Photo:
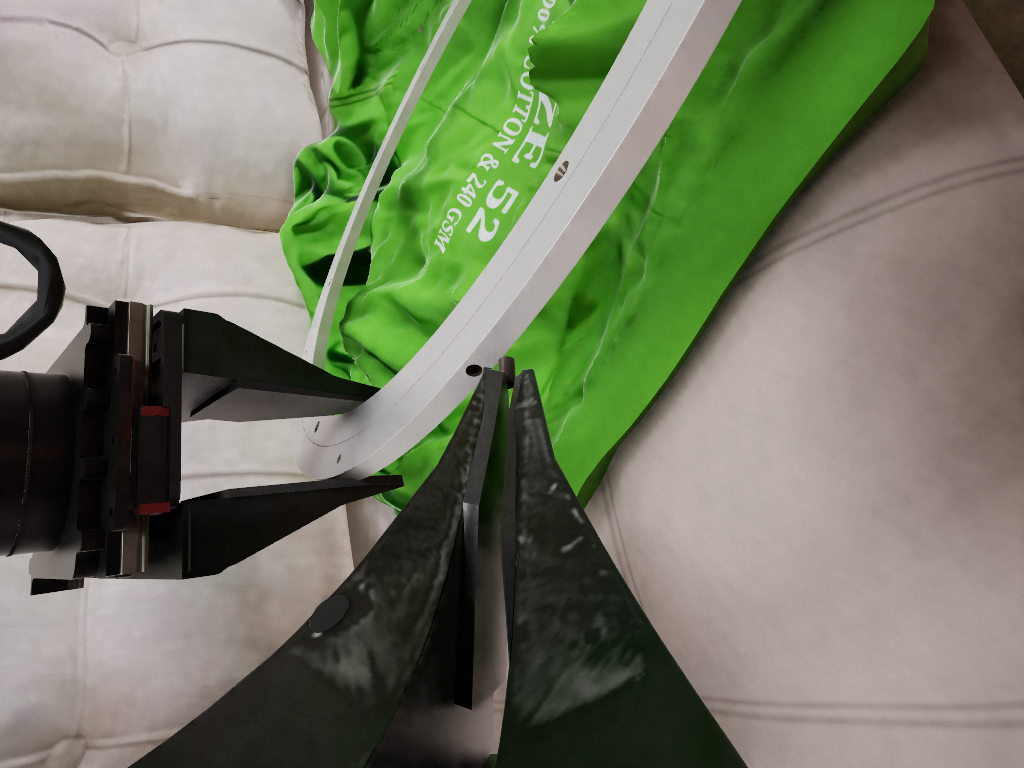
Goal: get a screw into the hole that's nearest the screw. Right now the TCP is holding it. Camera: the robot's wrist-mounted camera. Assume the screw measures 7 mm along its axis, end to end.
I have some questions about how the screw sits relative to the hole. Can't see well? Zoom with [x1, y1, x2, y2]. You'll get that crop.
[450, 290, 580, 420]
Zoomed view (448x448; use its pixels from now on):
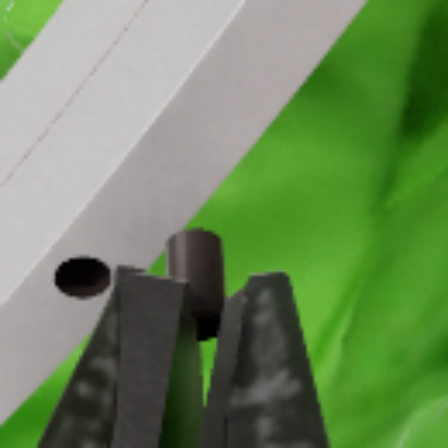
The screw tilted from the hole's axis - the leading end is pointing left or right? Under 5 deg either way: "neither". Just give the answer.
neither
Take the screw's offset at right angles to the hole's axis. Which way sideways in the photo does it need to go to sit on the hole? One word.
left
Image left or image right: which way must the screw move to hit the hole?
Image left
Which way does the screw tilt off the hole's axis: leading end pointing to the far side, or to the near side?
near side
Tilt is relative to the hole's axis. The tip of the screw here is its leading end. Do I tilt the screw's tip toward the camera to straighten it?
No.
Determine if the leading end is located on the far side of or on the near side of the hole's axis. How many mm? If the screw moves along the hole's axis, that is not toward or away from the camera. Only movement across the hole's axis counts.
6.4 mm to the near side
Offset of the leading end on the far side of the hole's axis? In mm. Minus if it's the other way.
-6.4
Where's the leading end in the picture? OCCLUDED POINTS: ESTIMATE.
[194, 244]
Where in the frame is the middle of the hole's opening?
[83, 277]
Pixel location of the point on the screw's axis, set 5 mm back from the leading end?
[197, 302]
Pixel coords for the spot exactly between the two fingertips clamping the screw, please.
[191, 267]
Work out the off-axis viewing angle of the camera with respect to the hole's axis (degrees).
43.7
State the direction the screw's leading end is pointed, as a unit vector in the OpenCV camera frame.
[-0.06, -0.85, 0.53]
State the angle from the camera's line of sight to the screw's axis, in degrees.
56.0
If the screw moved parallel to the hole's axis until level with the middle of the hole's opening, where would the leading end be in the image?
[190, 208]
